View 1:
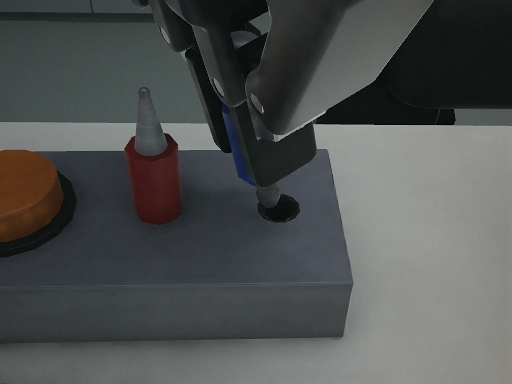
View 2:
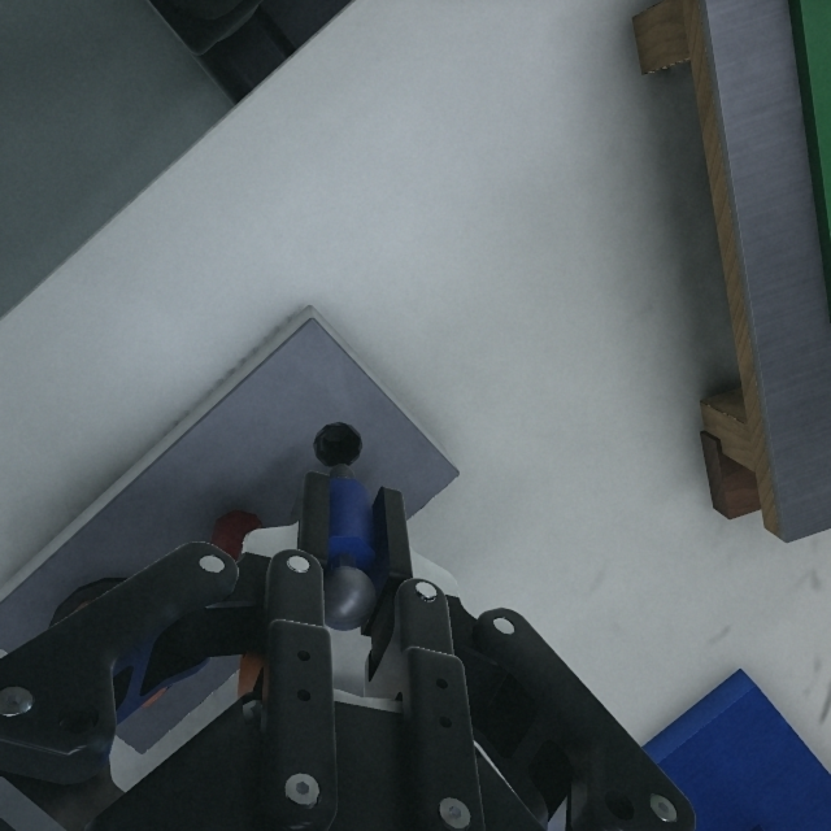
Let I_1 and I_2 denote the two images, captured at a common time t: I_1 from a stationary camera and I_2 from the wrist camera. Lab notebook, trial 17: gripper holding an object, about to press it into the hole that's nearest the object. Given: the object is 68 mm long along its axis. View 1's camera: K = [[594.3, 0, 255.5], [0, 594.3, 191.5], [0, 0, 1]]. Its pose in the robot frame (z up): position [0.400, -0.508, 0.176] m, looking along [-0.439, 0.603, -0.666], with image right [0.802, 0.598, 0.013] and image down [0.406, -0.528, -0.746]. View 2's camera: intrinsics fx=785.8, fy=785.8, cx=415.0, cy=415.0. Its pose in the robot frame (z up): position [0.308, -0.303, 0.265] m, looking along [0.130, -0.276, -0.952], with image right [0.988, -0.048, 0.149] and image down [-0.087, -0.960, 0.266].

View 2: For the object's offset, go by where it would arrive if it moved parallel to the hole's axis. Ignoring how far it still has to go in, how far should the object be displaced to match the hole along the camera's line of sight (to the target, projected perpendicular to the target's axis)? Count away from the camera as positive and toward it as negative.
-6 mm
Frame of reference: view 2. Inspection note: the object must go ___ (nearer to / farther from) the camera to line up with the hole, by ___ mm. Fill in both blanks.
Nearer to, 6 mm
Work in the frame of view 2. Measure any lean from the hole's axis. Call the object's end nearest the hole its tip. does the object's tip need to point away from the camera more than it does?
yes
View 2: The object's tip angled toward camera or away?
toward
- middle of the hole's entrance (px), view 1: (278, 207)
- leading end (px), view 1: (270, 202)
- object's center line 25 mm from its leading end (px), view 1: (259, 151)
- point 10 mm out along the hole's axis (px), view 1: (279, 186)
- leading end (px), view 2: (341, 470)
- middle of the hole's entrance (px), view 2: (338, 445)
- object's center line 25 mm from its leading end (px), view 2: (342, 515)
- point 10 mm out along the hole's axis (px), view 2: (339, 455)
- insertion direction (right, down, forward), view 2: [-0.15, -0.27, 0.95]
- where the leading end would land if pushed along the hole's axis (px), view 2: (340, 463)
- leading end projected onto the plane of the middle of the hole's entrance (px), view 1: (269, 217)
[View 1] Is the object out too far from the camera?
No
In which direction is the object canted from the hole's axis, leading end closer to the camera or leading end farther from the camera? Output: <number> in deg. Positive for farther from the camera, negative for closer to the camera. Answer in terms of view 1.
7
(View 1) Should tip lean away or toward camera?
toward
